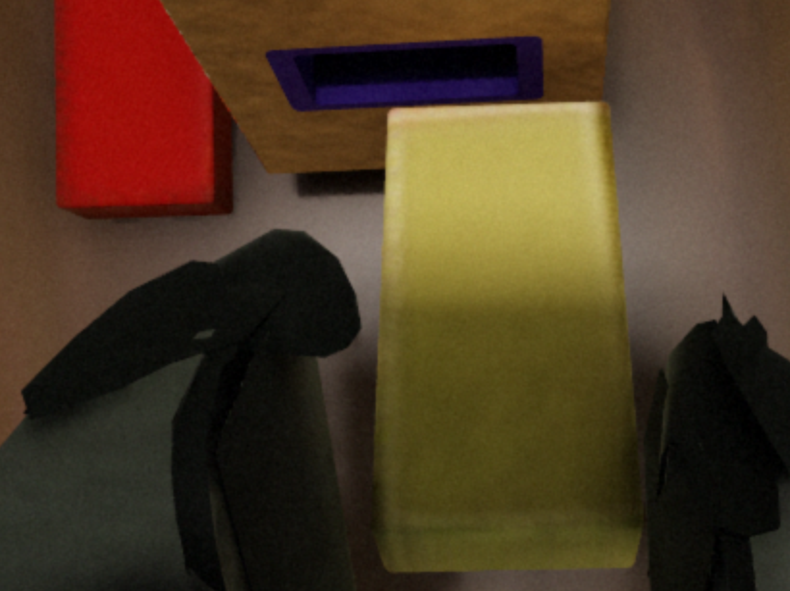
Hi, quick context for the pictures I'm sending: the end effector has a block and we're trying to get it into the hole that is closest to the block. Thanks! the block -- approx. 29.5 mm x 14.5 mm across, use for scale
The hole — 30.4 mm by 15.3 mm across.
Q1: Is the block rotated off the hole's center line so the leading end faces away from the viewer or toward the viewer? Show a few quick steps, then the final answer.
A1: If it were straight, the block would be seen about 66° from end-on
It's seen about 50° from end-on
Its back end leans 66 - 50 = 16° toward the viewer, so its leading end points away from the viewer
So: away
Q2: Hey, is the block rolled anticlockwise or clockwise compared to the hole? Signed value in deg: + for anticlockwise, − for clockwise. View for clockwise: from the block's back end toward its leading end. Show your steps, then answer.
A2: Across its leading end, its midline runs from (392,140) to (607,133)
Matched to the hole, that would run from (393,141) to (607,131)
So it's rolled about 2° clockwise
So: -2
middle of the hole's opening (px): (410,75)
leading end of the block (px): (499,136)
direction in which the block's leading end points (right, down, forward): [-0.01, -0.87, 0.50]
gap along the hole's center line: 10.0 mm
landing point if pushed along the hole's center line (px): (497,70)
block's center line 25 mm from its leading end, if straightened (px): (505,310)
